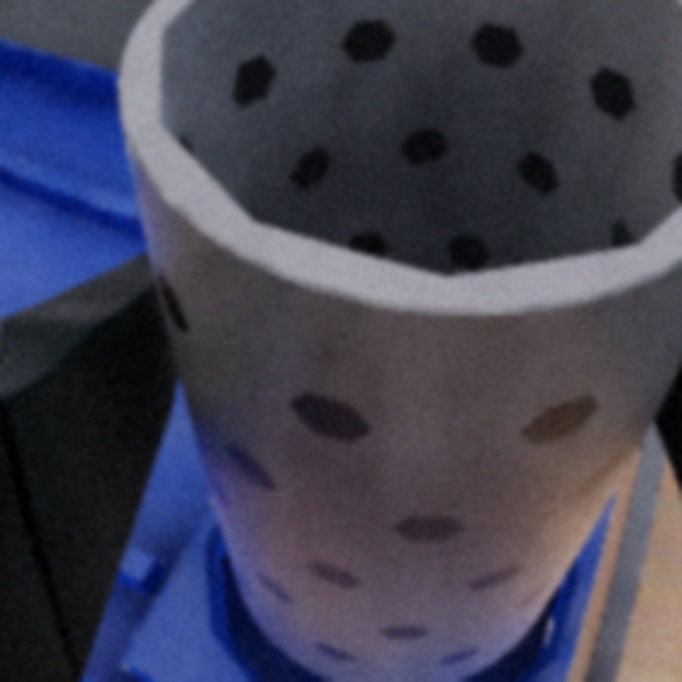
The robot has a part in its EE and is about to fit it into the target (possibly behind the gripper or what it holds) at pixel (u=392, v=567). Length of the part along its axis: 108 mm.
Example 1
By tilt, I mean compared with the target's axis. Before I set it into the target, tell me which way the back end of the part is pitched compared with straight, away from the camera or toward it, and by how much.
Away from the camera by 2°
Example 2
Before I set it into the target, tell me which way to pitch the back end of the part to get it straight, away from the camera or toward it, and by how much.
Toward the camera by 2°
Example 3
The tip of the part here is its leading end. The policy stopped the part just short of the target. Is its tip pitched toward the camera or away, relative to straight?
Its tip is pitched toward the camera.
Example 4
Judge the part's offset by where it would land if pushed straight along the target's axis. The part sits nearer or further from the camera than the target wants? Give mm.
Further, 4.2 mm.
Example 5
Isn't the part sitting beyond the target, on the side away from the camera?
Yes
